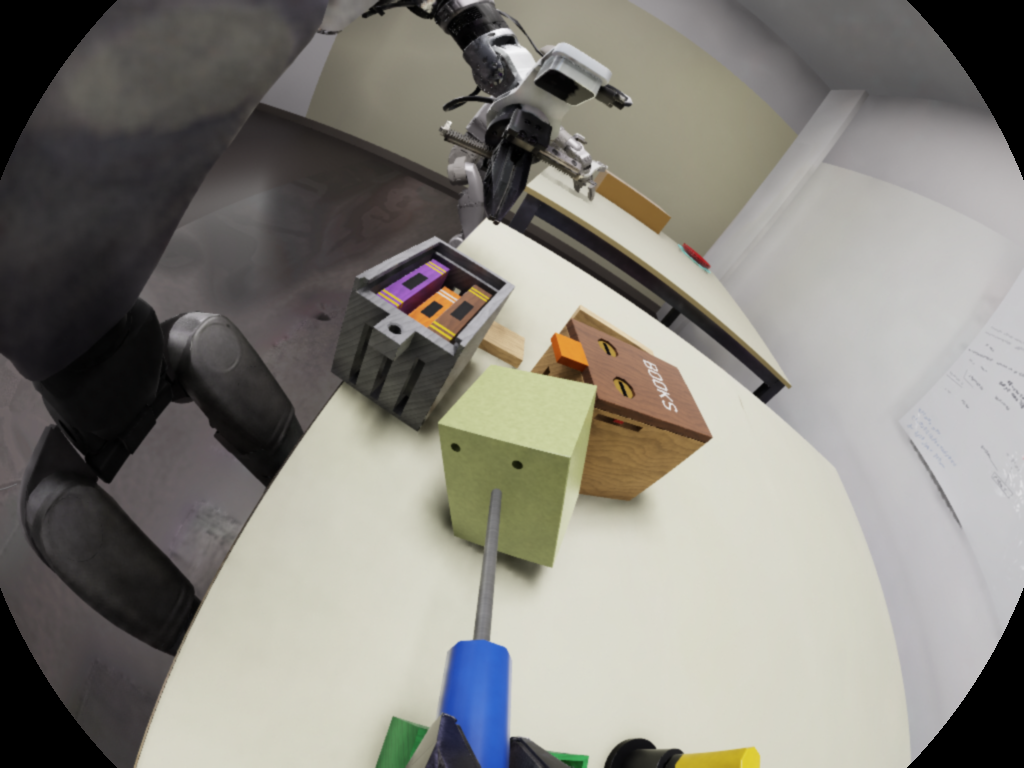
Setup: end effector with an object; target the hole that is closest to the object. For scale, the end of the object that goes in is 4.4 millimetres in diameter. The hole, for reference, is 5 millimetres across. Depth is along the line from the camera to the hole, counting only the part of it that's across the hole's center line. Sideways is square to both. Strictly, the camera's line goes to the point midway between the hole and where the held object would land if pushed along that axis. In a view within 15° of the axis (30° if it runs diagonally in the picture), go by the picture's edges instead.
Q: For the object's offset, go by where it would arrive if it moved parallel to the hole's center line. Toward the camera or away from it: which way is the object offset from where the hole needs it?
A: Away

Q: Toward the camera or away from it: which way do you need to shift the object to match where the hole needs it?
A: Toward

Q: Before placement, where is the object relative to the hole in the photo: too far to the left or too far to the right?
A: It's too far to the left.

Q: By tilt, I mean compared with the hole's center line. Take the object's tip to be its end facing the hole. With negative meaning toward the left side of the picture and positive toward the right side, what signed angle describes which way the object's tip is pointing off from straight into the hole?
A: -13.1°

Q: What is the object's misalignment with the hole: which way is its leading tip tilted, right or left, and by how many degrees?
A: Left, 13.1 degrees

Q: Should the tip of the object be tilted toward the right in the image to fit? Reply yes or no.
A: yes

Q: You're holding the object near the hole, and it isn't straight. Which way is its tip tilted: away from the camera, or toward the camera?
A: away
